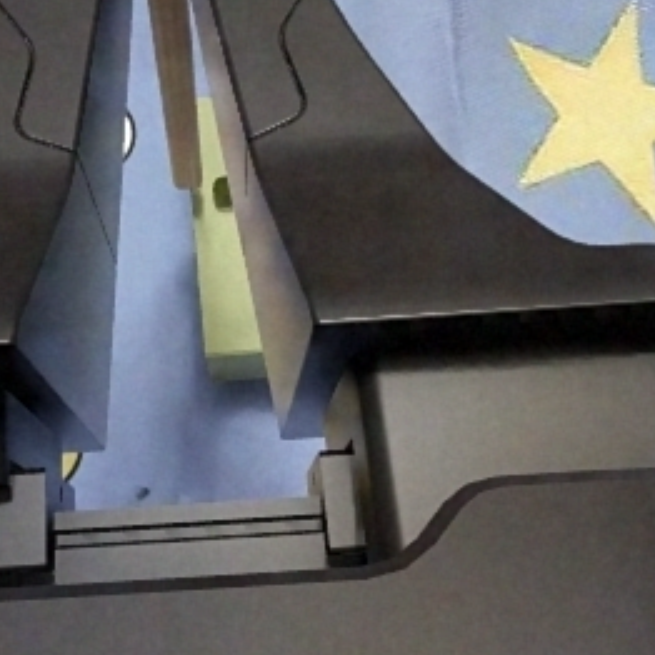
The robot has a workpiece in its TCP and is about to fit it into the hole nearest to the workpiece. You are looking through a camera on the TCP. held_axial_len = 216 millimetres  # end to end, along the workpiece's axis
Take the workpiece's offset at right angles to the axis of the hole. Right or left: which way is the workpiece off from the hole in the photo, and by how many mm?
Left, 9.0 mm
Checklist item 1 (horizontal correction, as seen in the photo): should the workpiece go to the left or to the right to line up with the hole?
Right
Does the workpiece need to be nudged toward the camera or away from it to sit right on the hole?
Toward it
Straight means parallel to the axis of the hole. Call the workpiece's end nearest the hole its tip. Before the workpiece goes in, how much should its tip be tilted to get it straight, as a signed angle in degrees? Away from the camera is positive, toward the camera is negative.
+2°
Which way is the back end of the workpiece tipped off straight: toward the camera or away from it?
The back end is tipped away from the camera.
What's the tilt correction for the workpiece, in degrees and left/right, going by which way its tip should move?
2° right
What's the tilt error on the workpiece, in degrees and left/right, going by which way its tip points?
2° left
